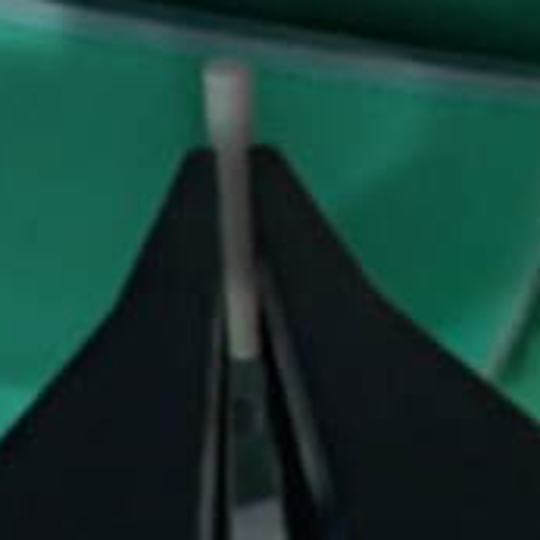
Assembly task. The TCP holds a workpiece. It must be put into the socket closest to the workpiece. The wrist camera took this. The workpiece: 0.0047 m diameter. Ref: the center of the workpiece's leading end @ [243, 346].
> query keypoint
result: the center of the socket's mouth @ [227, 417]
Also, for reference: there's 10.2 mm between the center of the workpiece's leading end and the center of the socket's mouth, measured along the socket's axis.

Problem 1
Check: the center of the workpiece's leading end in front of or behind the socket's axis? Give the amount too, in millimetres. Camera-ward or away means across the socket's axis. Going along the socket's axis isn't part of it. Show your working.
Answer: Leading end at [243, 346], socket at [227, 417]
Gap along the axis ≈ 10.2 mm
Pushed straight in, it lands at [244, 402]
Its miss has a component of 14.6 px away from the viewer
Scale that way ≈ 5.81 px/mm
Offset = 14.6 / 5.81 = 2.5 mm
Final answer: 2.5 mm behind
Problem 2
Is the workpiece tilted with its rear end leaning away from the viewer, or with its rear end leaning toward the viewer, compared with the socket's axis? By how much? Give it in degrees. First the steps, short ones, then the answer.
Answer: Leading end at [243, 346]
30 mm back along its center line: [230, 130]
If it were straight, that would be at [237, 141]
The difference has a component of 11.6 px away from the viewer
At about 5.21 px/mm, that's 11.6 / 5.21 = 2.2 mm
Its rear end leans asin(2.2 / 30) = 4° that way, so its leading end points toward the viewer
Final answer: 4° away
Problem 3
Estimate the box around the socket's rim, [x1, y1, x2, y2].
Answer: [196, 395, 259, 440]
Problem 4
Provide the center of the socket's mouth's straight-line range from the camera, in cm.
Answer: 13.0 cm
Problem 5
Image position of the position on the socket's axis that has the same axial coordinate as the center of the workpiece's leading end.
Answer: [225, 362]
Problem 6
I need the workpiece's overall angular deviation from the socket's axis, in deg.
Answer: 4
